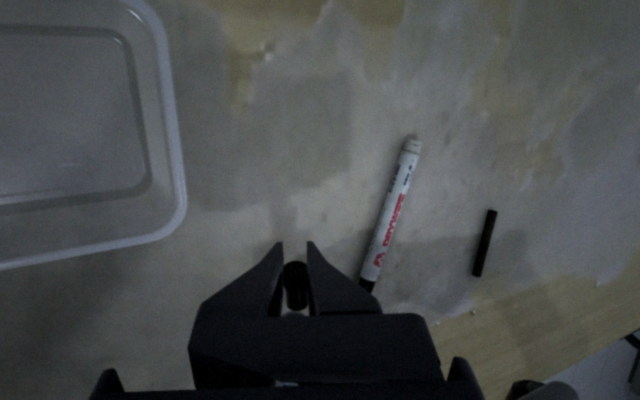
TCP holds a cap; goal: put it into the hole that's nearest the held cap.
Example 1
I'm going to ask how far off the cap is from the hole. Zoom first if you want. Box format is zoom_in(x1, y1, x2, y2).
zoom_in(250, 260, 350, 360)
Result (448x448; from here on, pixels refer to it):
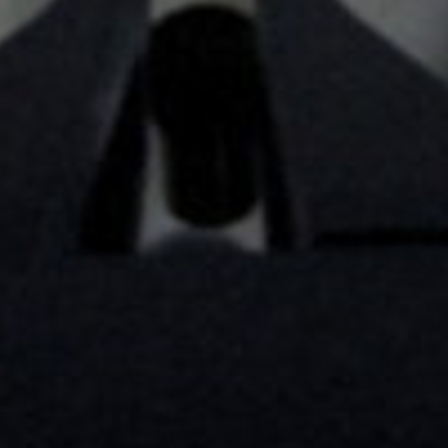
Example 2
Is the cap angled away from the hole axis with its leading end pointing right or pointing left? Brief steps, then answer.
Leading end at [212, 195]
20 mm back along its center line: [204, 63]
If it were straight, that would be at [234, 42]
The difference has a component of 25.8 px left
At about 8.76 px/mm, that's 25.8 / 8.76 = 2.9 mm
Its back end leans asin(2.9 / 20) = 8° that way, so its leading end points right
Answer: Right
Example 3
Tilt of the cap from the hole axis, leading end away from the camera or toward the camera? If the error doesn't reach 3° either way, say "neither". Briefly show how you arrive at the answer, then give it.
If it were straight, the cap would be seen about 60° from end-on
It's seen about 46° from end-on
Its back end leans 60 - 46 = 14° toward the camera, so its leading end points away from the camera
Answer: Away
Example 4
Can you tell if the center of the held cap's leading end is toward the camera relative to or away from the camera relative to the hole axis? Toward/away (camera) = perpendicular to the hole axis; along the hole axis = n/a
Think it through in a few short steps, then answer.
Leading end at [212, 195], hole at [200, 259]
Gap along the axis ≈ 9.7 mm
Pushed straight in, it lands at [201, 267]
Its miss has a component of 8.2 px toward the camera
Scale that way ≈ 4.68 px/mm
Offset = 8.2 / 4.68 = 1.8 mm
Answer: Toward
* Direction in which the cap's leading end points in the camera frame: [0.01, 0.88, 0.48]
